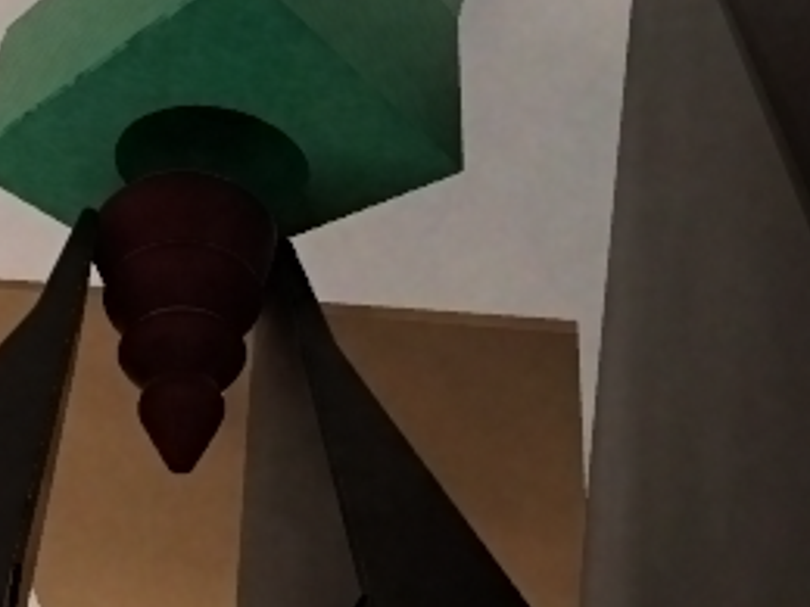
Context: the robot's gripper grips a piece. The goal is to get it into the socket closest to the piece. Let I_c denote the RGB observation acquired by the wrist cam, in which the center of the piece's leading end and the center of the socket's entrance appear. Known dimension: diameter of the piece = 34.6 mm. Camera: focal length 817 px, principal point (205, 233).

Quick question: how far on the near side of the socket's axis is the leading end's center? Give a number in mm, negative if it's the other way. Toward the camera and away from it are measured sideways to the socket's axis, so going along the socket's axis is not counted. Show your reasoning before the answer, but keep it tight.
Leading end at (184, 221), socket at (211, 171)
Gap along the axis ≈ 4.4 mm
Pushed straight in, it lands at (187, 202)
Its miss has a component of 34.8 px to the far side
Scale that way ≈ 3.06 px/mm
Offset = 34.8 / 3.06 = 11.4 mm
So: -11.4
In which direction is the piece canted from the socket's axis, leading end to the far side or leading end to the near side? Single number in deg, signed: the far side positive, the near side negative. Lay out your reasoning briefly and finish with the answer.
If it were straight, the piece would be seen about 58° from end-on
It's seen about 45° from end-on
Its tail end leans 58 - 45 = 13° to the near side, so its leading end points to the far side
So: +13
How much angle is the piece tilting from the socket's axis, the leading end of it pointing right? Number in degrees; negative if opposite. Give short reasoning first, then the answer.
Leading end at (184, 221)
50 mm back along its center line: (180, 460)
If it were straight, that would be at (136, 484)
The difference has a component of 39.4 px right
At about 6.55 px/mm, that's 39.4 / 6.55 = 6.0 mm
Its tail end leans asin(6.0 / 50) = 7° that way, so its leading end points left
So: -7
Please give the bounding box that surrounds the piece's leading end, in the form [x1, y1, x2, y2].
[106, 163, 260, 272]
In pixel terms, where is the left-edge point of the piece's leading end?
(106, 214)
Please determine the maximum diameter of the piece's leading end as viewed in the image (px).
154 px
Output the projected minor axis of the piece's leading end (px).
109 px
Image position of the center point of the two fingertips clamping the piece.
(186, 248)
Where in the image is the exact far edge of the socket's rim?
(201, 223)
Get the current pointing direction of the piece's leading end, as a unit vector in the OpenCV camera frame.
[-0.01, -0.72, 0.70]
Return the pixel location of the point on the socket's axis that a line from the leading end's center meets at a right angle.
(208, 191)
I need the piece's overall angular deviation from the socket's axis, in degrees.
15°
